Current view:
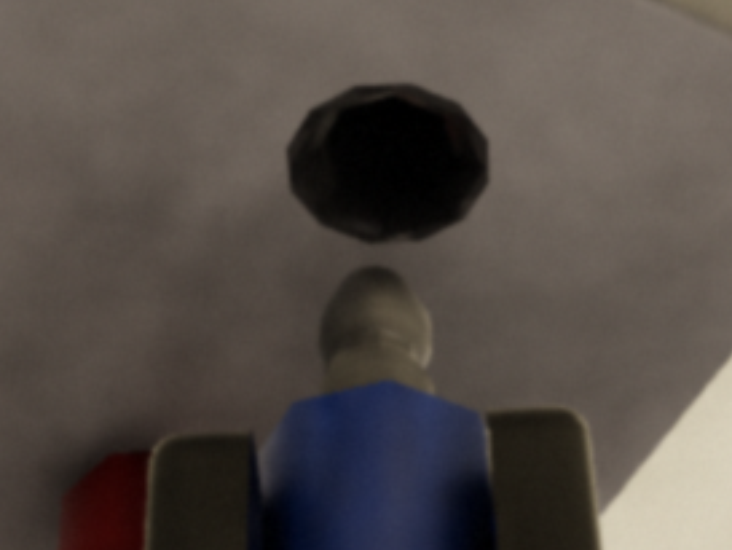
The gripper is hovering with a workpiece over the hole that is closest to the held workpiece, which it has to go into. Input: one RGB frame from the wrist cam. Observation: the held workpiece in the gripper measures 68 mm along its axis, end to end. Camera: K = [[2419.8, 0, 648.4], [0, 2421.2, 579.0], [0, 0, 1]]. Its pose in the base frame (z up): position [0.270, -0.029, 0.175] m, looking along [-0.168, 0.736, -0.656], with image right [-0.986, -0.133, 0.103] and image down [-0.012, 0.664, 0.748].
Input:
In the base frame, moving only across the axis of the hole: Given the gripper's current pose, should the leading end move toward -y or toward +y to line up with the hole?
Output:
-y

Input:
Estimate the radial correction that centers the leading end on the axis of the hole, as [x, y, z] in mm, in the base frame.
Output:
[-1.3, -2.5, 0.0]

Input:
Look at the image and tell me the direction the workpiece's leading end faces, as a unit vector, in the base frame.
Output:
[-0.01, -0.01, -1.00]

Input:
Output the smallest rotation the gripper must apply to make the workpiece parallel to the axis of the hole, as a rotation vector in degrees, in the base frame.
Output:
[0, -1, 0]

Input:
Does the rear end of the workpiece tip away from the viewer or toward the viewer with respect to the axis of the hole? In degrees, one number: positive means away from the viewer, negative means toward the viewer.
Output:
0

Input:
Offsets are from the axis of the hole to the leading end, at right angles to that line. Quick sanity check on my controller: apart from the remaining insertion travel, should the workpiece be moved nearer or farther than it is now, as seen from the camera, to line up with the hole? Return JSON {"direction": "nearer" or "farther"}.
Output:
{"direction": "nearer"}

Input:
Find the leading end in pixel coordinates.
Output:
(373, 289)

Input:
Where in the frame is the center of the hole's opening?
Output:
(388, 165)

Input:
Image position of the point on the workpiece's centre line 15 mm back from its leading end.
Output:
(377, 436)

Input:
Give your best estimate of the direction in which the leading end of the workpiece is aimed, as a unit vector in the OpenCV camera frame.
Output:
[-0.09, -0.75, 0.65]

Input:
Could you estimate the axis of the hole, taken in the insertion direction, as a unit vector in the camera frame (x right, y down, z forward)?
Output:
[-0.10, -0.75, 0.66]

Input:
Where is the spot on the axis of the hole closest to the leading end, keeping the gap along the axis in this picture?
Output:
(393, 264)

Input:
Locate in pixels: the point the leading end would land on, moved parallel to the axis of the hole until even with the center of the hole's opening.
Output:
(369, 191)
